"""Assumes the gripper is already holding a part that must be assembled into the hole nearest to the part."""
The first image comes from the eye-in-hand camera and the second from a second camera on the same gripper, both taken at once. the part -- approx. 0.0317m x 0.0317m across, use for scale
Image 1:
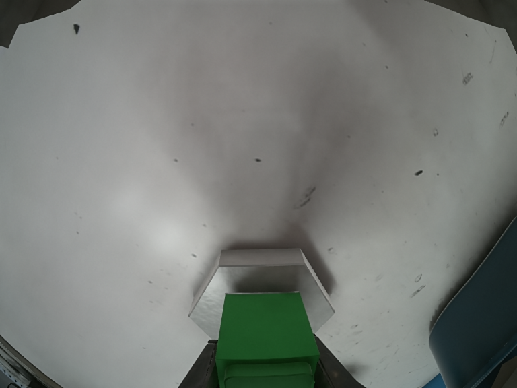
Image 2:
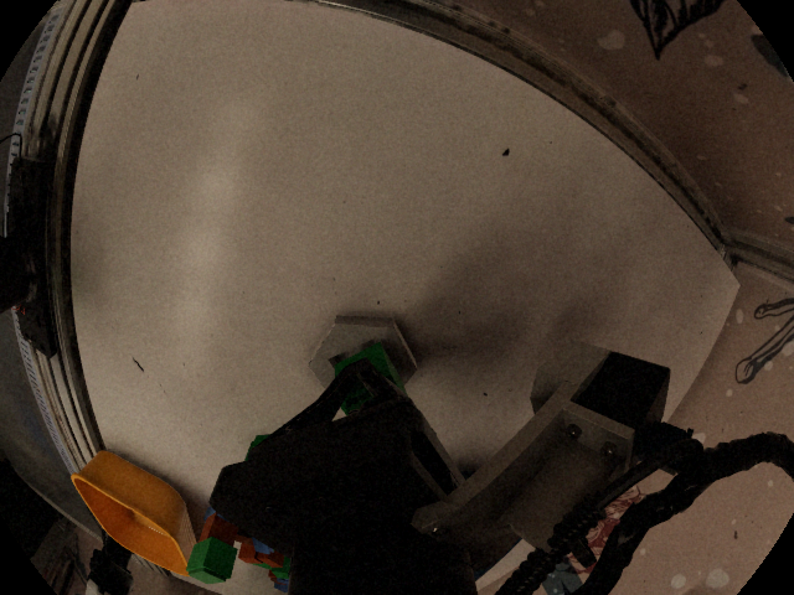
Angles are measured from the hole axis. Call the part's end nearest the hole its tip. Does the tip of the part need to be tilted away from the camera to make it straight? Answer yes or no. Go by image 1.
no

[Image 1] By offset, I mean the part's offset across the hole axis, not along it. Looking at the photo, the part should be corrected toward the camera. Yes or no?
No

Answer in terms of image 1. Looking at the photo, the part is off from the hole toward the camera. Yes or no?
Yes

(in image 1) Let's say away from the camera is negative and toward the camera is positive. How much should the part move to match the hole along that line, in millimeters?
-5 mm
